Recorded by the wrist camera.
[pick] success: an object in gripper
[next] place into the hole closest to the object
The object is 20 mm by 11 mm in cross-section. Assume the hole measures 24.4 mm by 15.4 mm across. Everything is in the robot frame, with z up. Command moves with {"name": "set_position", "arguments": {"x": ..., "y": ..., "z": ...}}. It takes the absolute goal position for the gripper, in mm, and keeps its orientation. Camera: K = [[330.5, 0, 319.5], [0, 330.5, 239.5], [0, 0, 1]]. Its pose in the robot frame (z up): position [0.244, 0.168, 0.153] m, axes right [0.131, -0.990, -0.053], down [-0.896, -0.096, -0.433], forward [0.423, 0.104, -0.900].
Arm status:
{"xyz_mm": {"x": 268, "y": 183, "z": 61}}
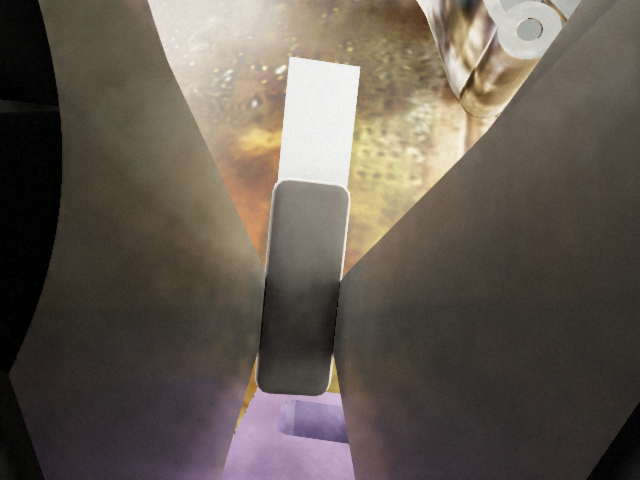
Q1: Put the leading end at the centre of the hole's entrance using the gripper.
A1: {"name": "set_position", "arguments": {"x": 261, "y": 174, "z": 56}}
